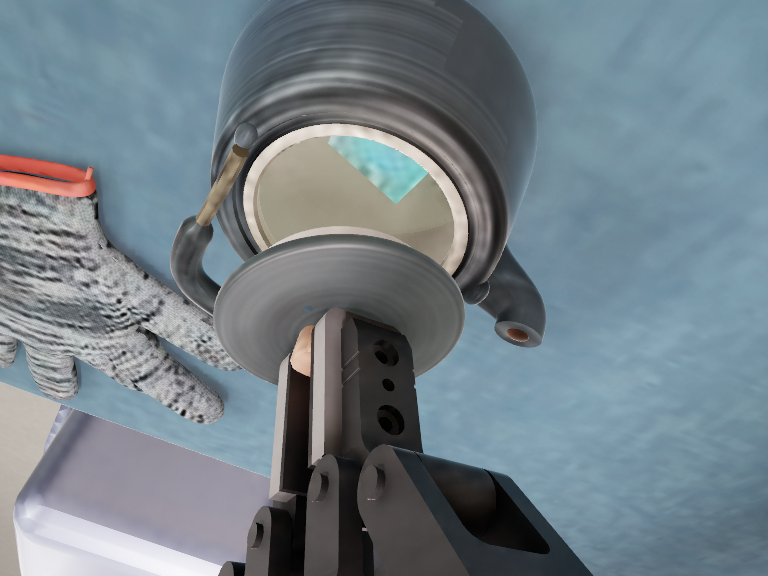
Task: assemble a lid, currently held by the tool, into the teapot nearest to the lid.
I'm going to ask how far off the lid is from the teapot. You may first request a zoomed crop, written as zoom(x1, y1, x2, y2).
zoom(60, 10, 490, 440)
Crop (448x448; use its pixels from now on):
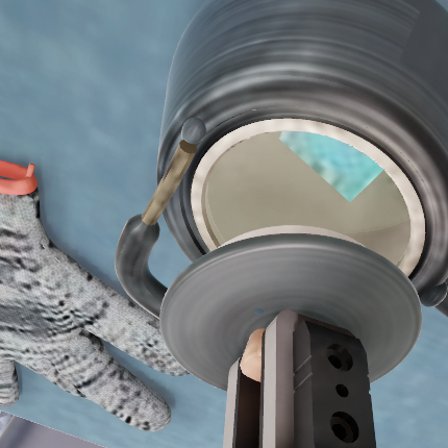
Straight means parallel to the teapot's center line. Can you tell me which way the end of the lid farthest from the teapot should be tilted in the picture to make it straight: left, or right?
Left
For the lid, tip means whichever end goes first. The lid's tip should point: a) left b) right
b
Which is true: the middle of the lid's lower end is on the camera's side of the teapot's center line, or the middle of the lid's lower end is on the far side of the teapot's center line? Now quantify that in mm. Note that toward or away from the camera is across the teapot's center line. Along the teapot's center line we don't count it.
Far side, 11.3 mm
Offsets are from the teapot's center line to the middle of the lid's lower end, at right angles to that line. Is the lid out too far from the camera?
Yes
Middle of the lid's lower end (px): [292, 294]
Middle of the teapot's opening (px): [305, 226]
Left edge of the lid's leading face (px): [194, 280]
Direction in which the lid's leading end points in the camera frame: [-0.06, -0.76, 0.65]
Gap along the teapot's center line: 12.8 mm
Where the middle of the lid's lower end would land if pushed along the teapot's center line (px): [303, 259]
